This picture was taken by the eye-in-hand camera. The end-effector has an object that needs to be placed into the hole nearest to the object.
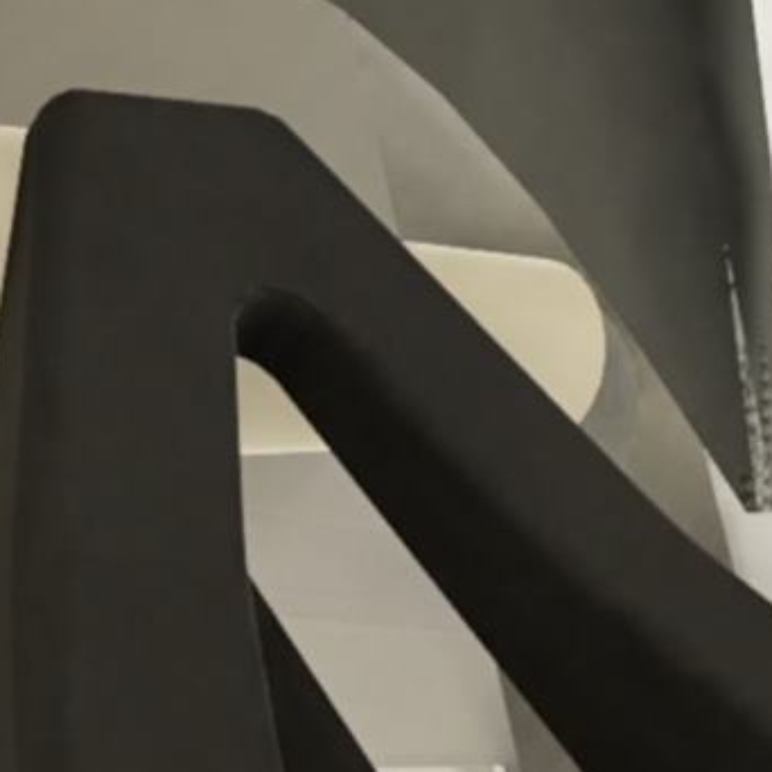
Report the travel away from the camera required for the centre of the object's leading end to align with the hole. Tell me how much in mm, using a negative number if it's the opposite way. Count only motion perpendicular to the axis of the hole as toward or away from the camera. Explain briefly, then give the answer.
Leading end at (542,350), hole at (556,402)
Gap along the axis ≈ 3.0 mm
Pushed straight in, it lands at (574,349)
Its miss has a component of 19.5 px toward the camera
Scale that way ≈ 10.59 px/mm
Offset = 19.5 / 10.59 = 1.8 mm
Answer: 1.8
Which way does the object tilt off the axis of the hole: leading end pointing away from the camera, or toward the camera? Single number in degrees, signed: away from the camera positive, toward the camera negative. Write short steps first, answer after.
Leading end at (542,350)
10 mm back along its center line: (425,345)
If it were straight, that would be at (430,353)
The difference has a component of 5.7 px away from the camera
At about 10.57 px/mm, that's 5.7 / 10.57 = 0.5 mm
Its back end leans asin(0.5 / 10) = 3° that way, so its leading end points toward the camera
Answer: -3
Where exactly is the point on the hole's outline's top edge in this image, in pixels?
(552,291)
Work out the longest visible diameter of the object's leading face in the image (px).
182
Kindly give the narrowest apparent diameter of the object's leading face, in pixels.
121
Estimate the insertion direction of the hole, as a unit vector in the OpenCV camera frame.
[0.74, -0.02, 0.67]
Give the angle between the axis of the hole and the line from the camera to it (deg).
45
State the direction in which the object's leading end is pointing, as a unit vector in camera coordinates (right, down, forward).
[0.77, 0.03, 0.63]
